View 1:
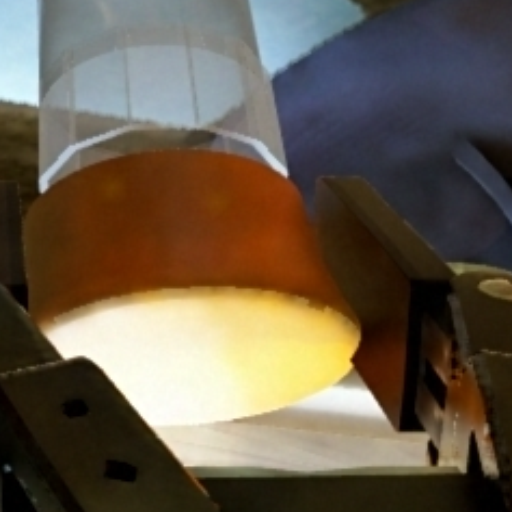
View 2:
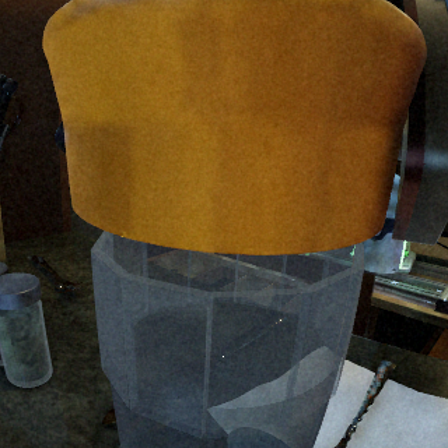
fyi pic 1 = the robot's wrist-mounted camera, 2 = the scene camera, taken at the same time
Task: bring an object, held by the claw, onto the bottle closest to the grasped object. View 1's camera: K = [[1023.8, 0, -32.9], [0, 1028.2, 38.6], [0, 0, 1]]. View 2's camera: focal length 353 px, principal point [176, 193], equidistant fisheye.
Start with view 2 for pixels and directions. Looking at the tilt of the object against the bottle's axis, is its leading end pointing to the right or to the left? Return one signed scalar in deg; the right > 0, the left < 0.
-2

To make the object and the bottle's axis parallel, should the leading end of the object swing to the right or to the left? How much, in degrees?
Right, 2°

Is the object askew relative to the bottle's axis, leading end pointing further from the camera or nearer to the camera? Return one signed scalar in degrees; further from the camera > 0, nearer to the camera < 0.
2

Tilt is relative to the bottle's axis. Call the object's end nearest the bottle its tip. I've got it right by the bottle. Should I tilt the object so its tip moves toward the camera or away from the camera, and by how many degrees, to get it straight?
Tip toward the camera, 2°
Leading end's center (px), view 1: [161, 223]
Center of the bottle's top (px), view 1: [160, 193]
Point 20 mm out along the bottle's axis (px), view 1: [171, 306]
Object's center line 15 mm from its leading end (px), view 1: [173, 310]
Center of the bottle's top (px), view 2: [229, 238]
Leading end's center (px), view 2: [228, 202]
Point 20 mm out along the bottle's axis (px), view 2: [232, 104]
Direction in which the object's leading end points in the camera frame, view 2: [-0.02, 0.98, 0.20]
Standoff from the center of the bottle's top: 5.6 mm
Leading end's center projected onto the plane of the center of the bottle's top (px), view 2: [227, 238]
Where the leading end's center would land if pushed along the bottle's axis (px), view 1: [158, 193]

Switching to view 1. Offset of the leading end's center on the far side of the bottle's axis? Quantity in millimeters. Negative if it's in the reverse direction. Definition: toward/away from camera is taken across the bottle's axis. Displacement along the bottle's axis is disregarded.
0.0
